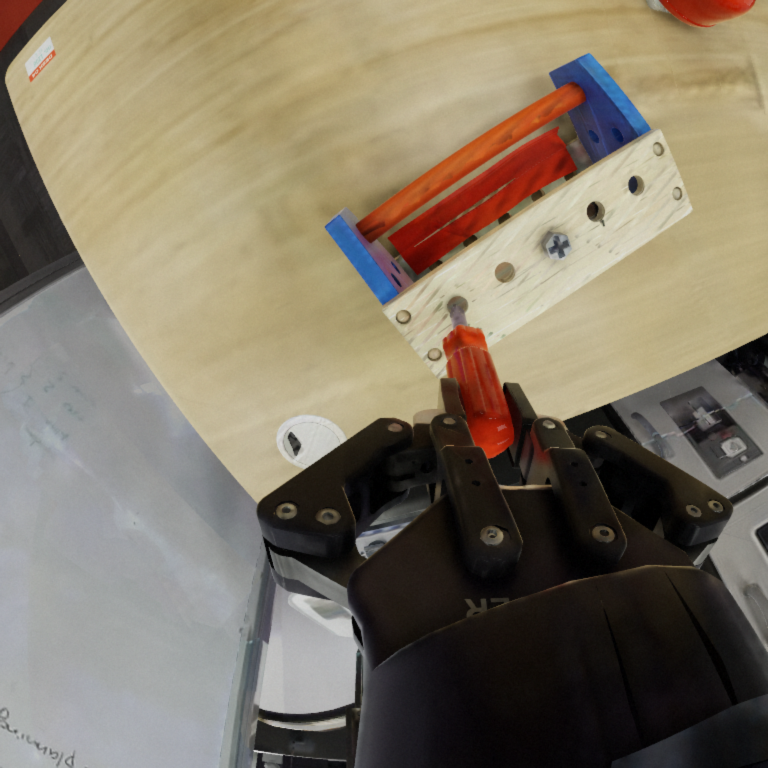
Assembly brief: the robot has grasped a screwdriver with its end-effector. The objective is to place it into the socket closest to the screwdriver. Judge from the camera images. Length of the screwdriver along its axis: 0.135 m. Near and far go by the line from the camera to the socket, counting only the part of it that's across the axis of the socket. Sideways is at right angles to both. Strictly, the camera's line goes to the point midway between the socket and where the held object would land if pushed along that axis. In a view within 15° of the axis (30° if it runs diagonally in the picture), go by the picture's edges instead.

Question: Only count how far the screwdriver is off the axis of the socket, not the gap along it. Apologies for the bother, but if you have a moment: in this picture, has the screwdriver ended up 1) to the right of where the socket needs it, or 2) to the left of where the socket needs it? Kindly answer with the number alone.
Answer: 2
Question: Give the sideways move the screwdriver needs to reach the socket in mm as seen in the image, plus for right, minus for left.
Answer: +1.8 mm
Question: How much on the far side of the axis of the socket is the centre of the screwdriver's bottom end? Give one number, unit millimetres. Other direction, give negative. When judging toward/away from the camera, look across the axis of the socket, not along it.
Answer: -2.3
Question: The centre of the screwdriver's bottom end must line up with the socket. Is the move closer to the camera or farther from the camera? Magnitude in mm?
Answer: 2.3 mm farther
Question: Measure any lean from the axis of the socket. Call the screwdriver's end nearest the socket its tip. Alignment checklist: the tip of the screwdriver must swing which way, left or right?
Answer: left
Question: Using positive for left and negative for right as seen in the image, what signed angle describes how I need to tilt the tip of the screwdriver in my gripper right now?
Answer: 4.0°
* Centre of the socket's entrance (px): (457, 306)
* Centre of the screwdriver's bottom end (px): (455, 307)
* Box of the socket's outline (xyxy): [447, 296, 468, 316]
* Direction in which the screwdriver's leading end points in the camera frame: [0.07, -0.55, 0.83]
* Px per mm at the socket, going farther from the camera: 1.3
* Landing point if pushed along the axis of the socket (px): (454, 304)
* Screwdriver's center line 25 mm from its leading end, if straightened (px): (462, 321)
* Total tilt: 4.1°
